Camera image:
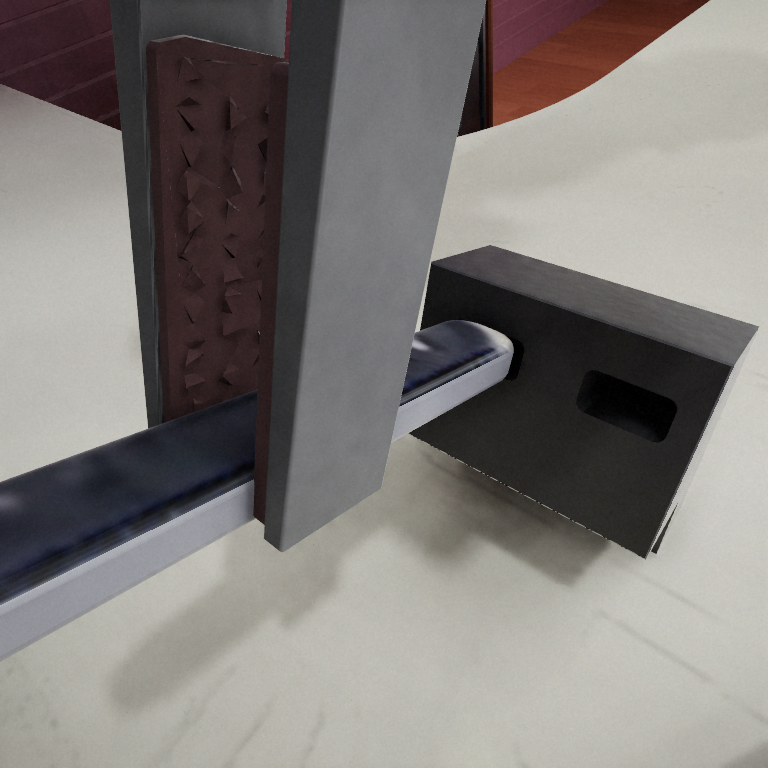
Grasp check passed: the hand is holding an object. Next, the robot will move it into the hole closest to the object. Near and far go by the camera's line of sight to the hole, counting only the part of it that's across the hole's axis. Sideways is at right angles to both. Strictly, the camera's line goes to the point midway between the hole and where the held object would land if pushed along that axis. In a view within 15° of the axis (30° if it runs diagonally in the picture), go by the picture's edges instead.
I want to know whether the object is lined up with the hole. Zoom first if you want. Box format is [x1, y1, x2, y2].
[330, 270, 580, 520]
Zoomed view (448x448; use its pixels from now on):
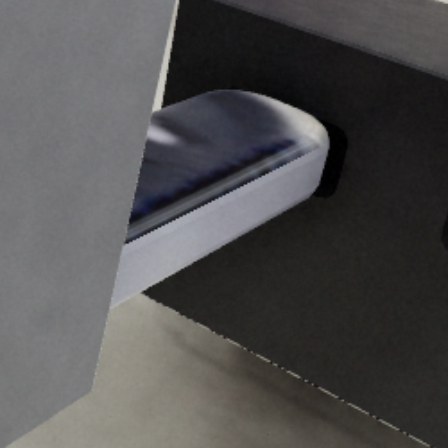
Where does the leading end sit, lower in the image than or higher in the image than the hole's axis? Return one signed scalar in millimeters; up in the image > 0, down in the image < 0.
0.7
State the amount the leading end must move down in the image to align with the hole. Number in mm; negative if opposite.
0.7
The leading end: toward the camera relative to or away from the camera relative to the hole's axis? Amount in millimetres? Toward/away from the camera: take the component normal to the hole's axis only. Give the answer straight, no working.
3.1 mm toward
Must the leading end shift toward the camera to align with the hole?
No
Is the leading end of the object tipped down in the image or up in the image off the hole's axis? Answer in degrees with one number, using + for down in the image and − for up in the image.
2.0
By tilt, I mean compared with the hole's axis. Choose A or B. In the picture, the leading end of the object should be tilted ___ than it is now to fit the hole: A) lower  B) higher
B
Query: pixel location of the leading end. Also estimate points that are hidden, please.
(282,132)
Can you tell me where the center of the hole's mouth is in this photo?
(276,141)
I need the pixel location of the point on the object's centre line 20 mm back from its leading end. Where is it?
(195,172)
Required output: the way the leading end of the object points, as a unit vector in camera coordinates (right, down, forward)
[0.63, -0.28, 0.73]
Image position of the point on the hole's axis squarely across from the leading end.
(267,146)
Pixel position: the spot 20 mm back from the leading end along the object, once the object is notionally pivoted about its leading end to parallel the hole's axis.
(197,177)
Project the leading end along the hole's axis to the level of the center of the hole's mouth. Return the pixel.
(292,127)
